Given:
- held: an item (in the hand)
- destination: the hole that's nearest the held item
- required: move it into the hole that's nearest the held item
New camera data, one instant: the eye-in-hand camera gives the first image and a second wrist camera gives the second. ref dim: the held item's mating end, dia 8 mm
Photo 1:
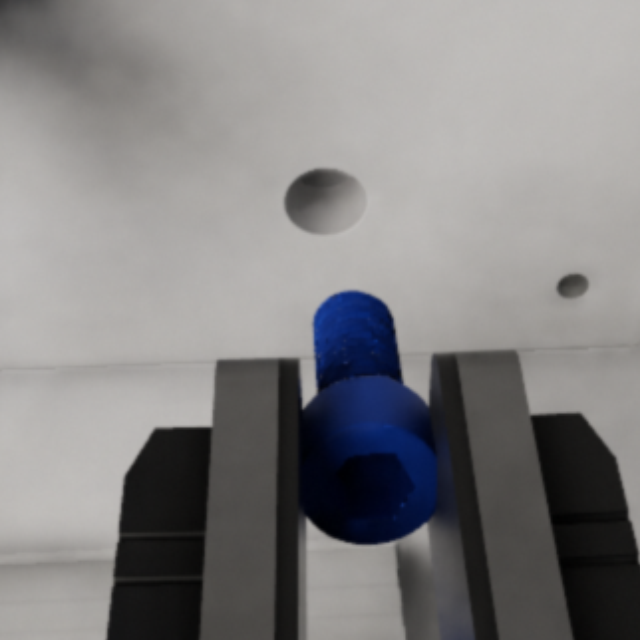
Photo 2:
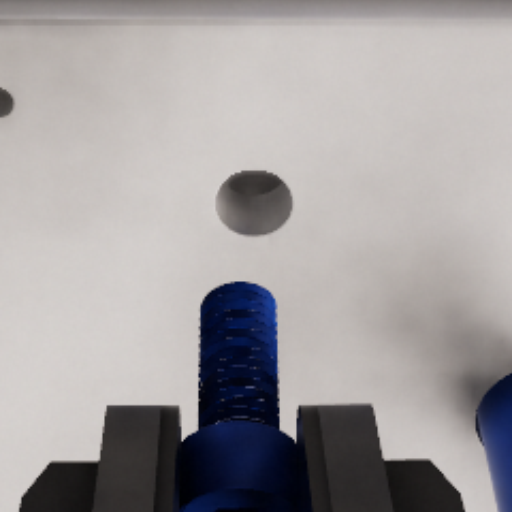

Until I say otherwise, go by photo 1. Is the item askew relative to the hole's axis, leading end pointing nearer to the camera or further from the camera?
further

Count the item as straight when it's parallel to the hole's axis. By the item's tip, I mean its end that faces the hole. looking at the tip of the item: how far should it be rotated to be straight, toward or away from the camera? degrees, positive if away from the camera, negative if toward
-11°

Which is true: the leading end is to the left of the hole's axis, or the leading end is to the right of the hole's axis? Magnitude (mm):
1.9 mm right

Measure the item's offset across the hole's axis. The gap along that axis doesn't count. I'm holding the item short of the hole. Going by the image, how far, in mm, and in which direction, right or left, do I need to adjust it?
1.9 mm, left
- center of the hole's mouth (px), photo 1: (326, 203)
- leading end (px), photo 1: (353, 323)
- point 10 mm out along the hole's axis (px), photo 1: (330, 259)
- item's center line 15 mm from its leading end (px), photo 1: (361, 403)
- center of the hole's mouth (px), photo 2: (253, 204)
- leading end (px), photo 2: (238, 306)
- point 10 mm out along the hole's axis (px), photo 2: (254, 250)
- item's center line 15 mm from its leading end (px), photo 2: (238, 417)
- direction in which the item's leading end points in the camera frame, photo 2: [0.01, -0.72, 0.70]
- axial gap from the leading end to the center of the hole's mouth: 20.7 mm
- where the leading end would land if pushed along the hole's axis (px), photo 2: (237, 204)
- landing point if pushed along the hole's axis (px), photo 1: (343, 202)
